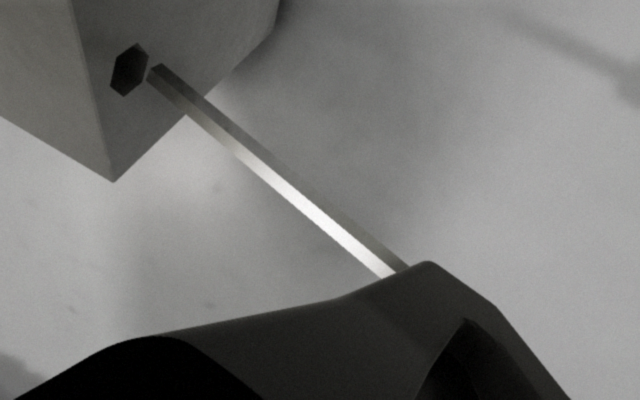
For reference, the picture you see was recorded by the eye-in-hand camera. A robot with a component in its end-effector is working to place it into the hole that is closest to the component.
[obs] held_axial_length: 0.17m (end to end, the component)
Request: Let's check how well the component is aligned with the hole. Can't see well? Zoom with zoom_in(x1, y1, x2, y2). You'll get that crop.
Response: zoom_in(40, 0, 260, 220)
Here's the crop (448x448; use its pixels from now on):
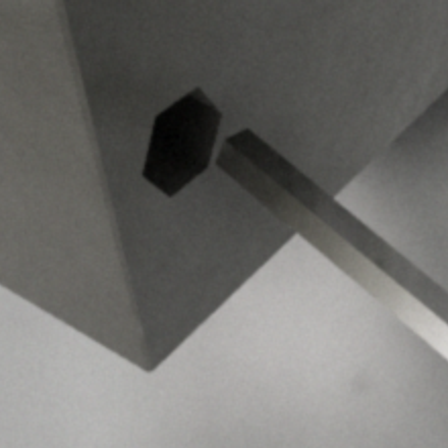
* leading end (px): [238, 152]
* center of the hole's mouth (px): [183, 143]
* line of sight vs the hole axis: 60°
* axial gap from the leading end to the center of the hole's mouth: 3.6 mm

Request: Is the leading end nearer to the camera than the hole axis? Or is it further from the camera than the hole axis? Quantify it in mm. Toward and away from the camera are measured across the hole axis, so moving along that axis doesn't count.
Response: 2.3 mm further

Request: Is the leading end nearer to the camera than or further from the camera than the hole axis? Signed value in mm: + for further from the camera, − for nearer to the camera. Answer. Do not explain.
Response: 2.3

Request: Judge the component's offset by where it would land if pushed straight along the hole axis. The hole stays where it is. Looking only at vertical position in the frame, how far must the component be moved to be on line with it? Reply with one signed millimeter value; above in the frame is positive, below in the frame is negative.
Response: -1.9 mm

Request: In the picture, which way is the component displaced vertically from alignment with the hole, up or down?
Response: Up

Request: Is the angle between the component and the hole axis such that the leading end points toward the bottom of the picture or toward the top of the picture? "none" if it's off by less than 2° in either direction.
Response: up

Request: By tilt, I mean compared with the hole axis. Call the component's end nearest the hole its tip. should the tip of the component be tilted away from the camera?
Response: no

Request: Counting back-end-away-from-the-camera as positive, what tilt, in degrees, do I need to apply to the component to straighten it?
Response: 10 degrees
